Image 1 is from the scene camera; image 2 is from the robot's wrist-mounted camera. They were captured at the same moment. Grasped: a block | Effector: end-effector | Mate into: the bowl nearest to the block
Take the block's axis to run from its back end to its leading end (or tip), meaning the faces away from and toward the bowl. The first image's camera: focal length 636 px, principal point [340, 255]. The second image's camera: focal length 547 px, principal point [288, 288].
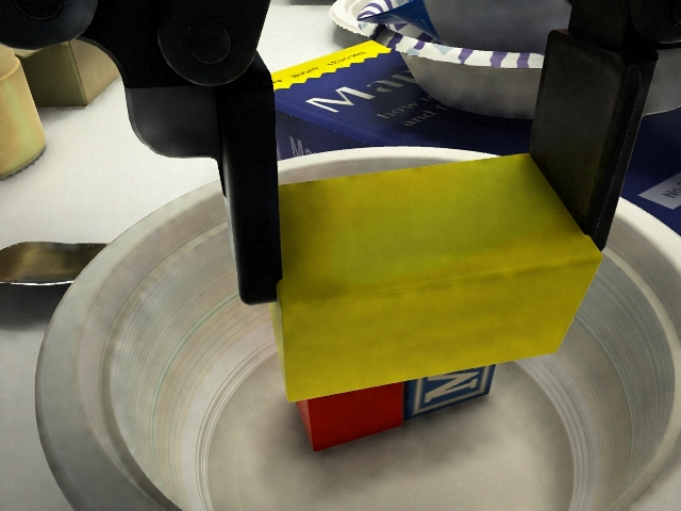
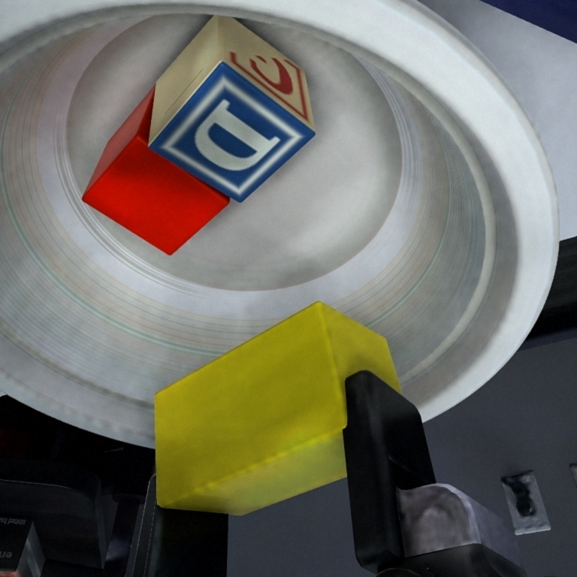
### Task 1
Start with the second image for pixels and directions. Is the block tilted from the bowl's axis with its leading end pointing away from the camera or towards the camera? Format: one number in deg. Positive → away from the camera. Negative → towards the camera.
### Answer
-8
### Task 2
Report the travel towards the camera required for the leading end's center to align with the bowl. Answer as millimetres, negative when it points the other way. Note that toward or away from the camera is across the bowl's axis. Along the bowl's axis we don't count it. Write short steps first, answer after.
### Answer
The second image: leading end at [267, 365], bowl at [215, 308]
The first image: leading end at [406, 319], bowl at [381, 287]
Let g be the gap along the axis, d the offset away from the second image's camera, and s the offset to the right in the second image
s ≈ 14.3 mm
In the second image it looks 12.4 mm out along the axis: 0.76 g + 0.65 d - 0.05 s = 12.4
In the first image it looks -6.7 mm out along the axis: 0.79 g - 0.51 d - 0.33 s = -6.7
Solving: g = 6.0 mm, d = 13.2 mm
=> +13.2
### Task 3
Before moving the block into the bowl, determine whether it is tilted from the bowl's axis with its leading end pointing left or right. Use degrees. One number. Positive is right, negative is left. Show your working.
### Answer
Leading end at [267, 365]
20 mm back along its center line: [279, 441]
If it were straight, that would be at [263, 436]
The difference has a component of 17.0 px right
At about 4.29 px/mm, that's 17.0 / 4.29 = 4.0 mm
Its back end leans asin(4.0 / 20) = 12° that way, so its leading end points left
=> -12
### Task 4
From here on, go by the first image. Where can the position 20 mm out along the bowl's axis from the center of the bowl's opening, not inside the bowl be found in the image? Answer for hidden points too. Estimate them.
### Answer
[379, 215]
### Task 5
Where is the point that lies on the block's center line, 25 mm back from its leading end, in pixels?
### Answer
[420, 235]
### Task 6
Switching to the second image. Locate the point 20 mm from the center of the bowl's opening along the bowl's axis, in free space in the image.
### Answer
[204, 377]
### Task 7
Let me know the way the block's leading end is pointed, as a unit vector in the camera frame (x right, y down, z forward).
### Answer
[-0.16, -0.82, 0.55]
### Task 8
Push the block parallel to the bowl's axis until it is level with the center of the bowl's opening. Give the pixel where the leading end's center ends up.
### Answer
[268, 346]
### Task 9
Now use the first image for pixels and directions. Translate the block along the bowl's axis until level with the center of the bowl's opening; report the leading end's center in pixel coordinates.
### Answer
[406, 340]
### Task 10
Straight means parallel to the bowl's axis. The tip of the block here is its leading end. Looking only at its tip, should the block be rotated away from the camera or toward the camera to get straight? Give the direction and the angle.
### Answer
Toward the camera, 13°
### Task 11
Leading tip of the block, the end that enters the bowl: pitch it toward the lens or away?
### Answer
Toward the lens
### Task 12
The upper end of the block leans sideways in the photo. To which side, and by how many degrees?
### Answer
Right, 5°
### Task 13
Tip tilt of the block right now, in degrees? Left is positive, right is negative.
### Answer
+5°
